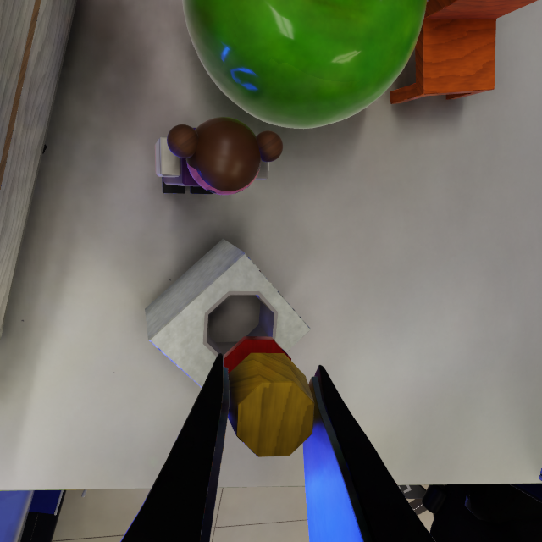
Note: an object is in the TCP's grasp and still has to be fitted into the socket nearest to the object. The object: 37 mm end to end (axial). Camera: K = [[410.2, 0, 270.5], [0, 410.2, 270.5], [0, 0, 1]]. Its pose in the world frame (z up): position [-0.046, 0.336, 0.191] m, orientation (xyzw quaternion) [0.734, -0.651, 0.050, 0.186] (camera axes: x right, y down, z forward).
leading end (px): [255, 368]
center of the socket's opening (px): [241, 327]
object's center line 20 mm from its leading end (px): [265, 392]
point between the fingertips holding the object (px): [267, 367]
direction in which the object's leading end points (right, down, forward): [-0.16, -0.09, 0.98]
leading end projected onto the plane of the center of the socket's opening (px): [232, 332]
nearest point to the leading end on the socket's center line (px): [266, 362]

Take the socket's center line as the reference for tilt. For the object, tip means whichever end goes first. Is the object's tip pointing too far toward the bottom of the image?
Yes

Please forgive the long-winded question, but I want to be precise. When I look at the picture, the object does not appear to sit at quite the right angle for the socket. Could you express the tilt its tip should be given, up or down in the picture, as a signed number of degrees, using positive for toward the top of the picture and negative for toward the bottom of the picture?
+7°

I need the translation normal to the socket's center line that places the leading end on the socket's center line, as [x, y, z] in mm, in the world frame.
[2.3, -3.4, 0.0]

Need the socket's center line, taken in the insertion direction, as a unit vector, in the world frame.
[0.00, 0.00, -1.00]

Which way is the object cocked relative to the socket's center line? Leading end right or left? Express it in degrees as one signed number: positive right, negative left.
9

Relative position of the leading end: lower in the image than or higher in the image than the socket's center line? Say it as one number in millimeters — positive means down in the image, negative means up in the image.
2

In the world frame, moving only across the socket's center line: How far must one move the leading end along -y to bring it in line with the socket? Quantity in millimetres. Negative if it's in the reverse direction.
3

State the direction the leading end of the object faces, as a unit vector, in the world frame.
[-0.10, -0.17, -0.98]

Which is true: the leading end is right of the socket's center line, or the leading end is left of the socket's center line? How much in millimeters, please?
4 mm left

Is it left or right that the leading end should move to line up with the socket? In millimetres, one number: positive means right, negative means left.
4
